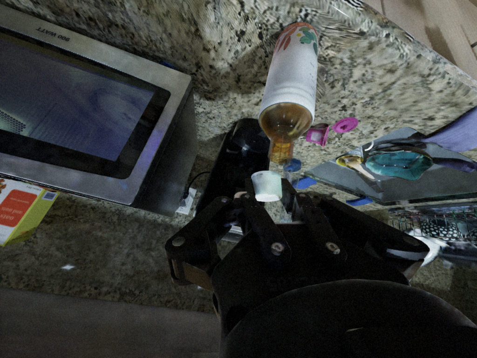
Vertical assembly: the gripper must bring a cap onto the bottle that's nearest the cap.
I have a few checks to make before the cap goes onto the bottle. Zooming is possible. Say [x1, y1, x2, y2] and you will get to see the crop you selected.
[220, 120, 320, 220]
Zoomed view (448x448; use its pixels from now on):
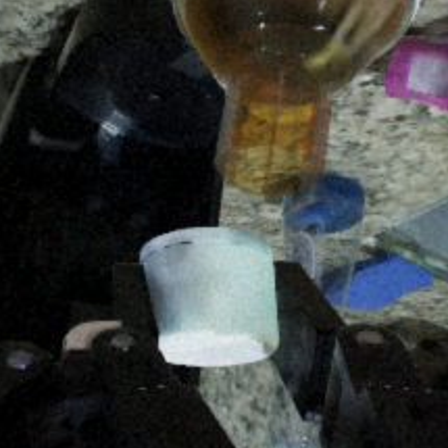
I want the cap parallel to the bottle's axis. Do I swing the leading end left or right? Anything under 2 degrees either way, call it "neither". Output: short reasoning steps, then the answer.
Leading end at [205, 253]
20 mm back along its center line: [206, 332]
If it were straight, that would be at [191, 331]
The difference has a component of 15.5 px right
At about 4.35 px/mm, that's 15.5 / 4.35 = 3.6 mm
Its rear end leans asin(3.6 / 20) = 10° that way, so its leading end points left
So: Right
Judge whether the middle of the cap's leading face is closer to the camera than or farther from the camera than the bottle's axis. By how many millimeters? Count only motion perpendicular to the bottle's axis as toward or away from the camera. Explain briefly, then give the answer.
Leading end at [205, 253], bottle at [267, 171]
Gap along the axis ≈ 24.2 mm
Pushed straight on, it lands at [220, 167]
Its miss has a component of 2.4 px farther from the camera
Scale that way ≈ 2.0 px/mm
Offset = 2.4 / 2.0 = 1.2 mm
So: Farther, 1.2 mm
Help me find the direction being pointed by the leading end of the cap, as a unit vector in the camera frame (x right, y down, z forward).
[0.05, -0.92, 0.38]
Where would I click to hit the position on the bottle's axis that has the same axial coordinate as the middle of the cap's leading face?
[254, 259]
